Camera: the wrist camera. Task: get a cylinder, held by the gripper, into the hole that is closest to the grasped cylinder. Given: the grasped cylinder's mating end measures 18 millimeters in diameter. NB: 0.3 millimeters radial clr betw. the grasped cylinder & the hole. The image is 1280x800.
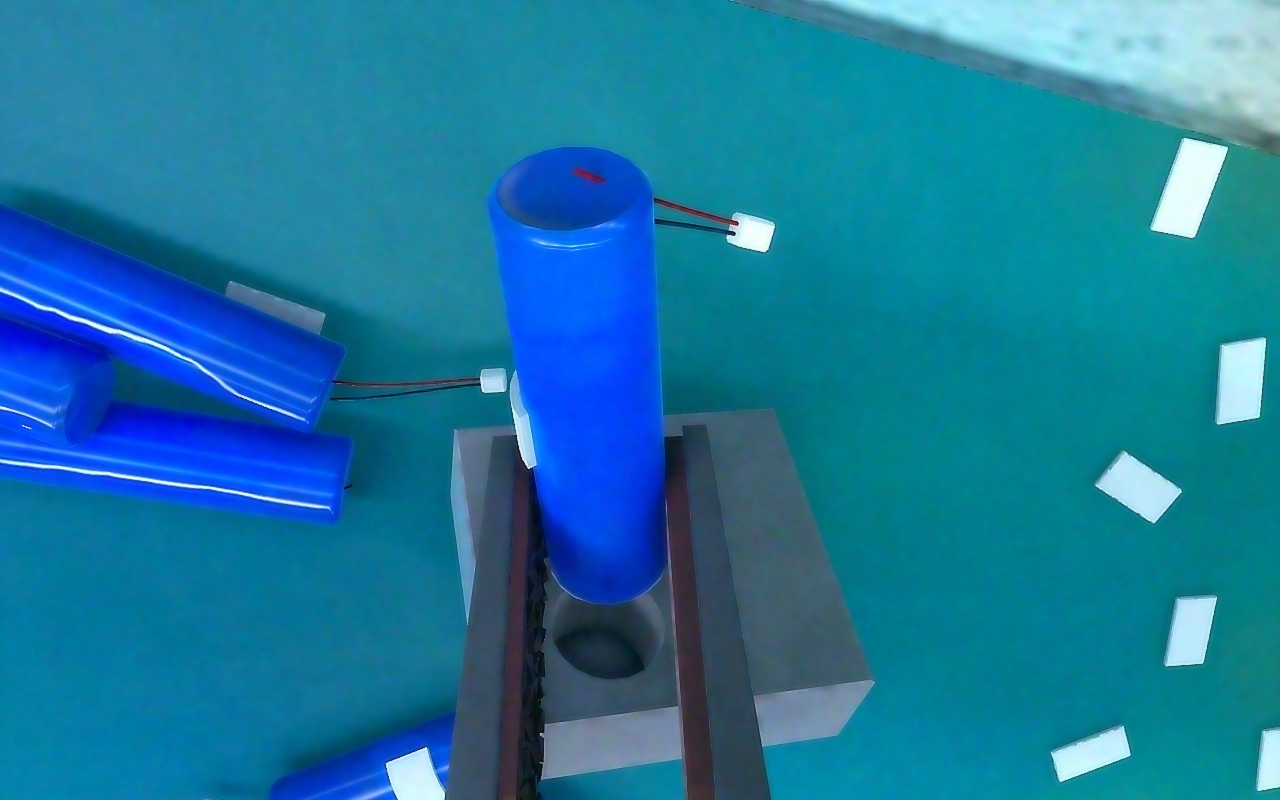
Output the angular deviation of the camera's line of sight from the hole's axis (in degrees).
30
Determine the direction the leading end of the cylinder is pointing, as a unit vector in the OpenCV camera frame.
[0.04, 0.70, 0.71]
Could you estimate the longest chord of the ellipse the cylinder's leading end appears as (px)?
120
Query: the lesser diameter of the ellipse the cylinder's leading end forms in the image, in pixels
96
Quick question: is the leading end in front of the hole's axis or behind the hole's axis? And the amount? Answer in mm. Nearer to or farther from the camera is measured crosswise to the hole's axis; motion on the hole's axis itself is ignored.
1.0 mm behind
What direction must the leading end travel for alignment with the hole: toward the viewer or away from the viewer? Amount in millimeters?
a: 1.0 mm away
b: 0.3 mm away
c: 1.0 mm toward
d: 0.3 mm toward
c
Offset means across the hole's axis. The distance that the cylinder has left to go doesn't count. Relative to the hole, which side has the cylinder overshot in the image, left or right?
Left
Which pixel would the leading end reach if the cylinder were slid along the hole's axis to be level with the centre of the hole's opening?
(594, 616)
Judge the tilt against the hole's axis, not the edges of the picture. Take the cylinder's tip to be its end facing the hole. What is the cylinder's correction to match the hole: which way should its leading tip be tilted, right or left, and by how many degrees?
Left, 12 degrees
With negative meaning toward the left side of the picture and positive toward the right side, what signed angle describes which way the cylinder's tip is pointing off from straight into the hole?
+12°
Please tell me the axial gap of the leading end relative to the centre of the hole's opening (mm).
17.7
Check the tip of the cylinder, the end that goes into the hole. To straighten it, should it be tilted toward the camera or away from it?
Away from it
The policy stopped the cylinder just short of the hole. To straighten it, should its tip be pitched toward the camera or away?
Its tip should be pitched away from the camera.
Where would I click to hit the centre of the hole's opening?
(608, 625)
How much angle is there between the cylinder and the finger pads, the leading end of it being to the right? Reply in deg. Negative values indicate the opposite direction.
0
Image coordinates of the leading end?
(609, 558)
